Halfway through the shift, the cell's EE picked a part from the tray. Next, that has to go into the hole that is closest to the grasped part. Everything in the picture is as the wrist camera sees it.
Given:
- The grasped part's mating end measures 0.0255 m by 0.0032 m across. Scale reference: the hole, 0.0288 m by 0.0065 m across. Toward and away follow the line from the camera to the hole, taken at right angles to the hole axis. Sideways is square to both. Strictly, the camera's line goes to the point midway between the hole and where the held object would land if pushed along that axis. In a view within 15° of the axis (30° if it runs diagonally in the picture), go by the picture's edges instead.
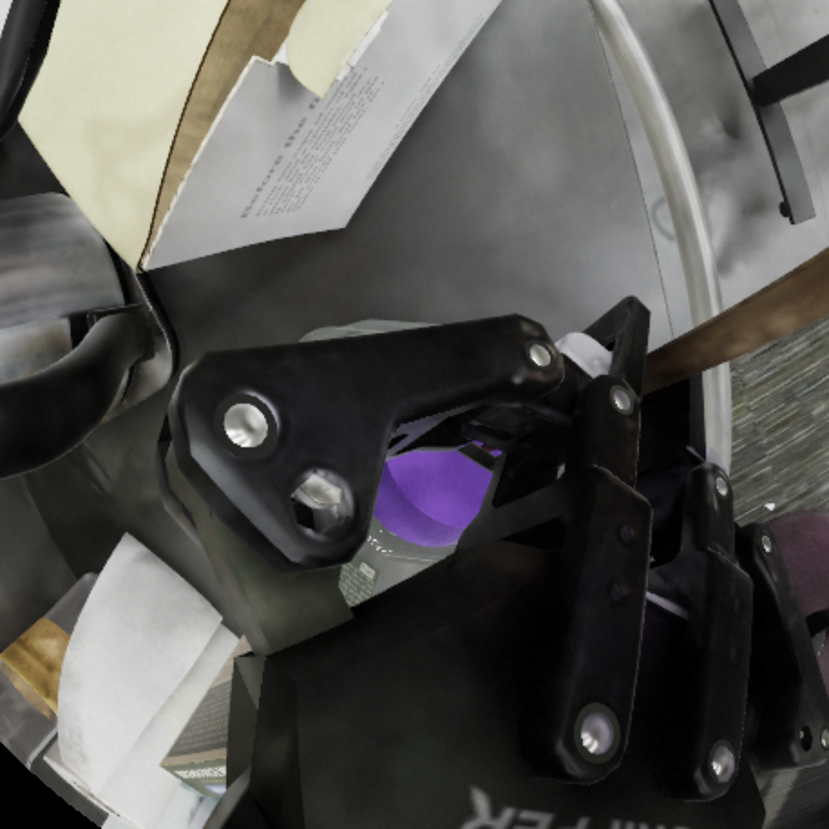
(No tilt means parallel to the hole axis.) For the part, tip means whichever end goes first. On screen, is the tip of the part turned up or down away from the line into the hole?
up
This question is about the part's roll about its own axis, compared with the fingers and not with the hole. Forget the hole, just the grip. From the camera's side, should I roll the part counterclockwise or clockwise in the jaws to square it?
counterclockwise
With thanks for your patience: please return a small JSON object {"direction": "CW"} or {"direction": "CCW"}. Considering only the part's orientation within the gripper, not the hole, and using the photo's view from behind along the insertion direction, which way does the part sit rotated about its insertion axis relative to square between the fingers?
{"direction": "CW"}
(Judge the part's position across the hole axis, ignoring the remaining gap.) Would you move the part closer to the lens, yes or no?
No
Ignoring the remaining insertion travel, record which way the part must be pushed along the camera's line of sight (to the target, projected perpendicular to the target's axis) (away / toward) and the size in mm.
Away, 5 mm
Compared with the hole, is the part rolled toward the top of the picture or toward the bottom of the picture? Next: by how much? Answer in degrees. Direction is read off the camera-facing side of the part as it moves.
up, 10°
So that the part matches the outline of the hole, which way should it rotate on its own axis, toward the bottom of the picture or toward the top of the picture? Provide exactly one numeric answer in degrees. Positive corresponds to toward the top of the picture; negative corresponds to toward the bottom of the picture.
-10
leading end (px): (478, 441)
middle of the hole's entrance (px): (466, 447)
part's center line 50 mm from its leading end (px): (565, 408)
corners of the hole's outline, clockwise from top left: (439, 421), (498, 459), (492, 471), (432, 433)
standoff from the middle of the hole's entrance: 0.017 m
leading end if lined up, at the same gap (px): (484, 432)
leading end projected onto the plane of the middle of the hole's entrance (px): (460, 455)
